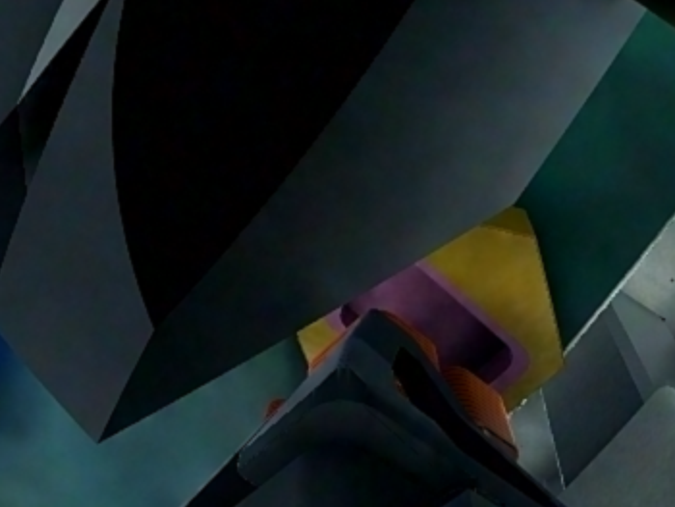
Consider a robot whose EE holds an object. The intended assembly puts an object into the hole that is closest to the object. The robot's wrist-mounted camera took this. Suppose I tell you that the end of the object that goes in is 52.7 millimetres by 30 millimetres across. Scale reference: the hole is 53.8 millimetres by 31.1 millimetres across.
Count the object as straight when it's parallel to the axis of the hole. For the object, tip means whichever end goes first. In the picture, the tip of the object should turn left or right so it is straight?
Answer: right

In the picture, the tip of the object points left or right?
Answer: left

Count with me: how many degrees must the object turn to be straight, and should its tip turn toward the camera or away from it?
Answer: 7.4 degrees, away from the camera.

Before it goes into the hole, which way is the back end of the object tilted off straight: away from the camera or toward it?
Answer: The back end is tilted 7.4° away from the camera.

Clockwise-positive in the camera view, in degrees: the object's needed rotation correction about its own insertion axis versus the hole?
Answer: -1.9°

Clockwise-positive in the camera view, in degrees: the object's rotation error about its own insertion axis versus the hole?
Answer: 1.9°

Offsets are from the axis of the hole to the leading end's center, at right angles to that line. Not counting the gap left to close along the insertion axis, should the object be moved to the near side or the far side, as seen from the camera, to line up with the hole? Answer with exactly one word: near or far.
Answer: far

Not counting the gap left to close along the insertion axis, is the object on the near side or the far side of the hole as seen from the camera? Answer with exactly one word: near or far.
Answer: near

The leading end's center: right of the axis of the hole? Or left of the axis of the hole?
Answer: Left

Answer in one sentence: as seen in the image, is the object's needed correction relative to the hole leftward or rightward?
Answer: Its needed correction is rightward.

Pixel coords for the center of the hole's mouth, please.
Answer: [427, 337]

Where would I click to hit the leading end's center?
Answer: [408, 387]

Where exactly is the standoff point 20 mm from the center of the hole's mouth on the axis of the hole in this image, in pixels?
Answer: [426, 370]

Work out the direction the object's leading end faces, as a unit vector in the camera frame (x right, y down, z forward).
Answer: [-0.05, -0.44, 0.90]

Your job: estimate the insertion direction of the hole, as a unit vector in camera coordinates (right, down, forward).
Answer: [0.10, -0.32, 0.94]

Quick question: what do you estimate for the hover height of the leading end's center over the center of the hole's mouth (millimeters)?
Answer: 32.7 mm

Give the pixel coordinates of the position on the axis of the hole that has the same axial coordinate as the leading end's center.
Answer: [426, 394]

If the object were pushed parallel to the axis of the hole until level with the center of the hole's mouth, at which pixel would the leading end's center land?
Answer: [412, 330]
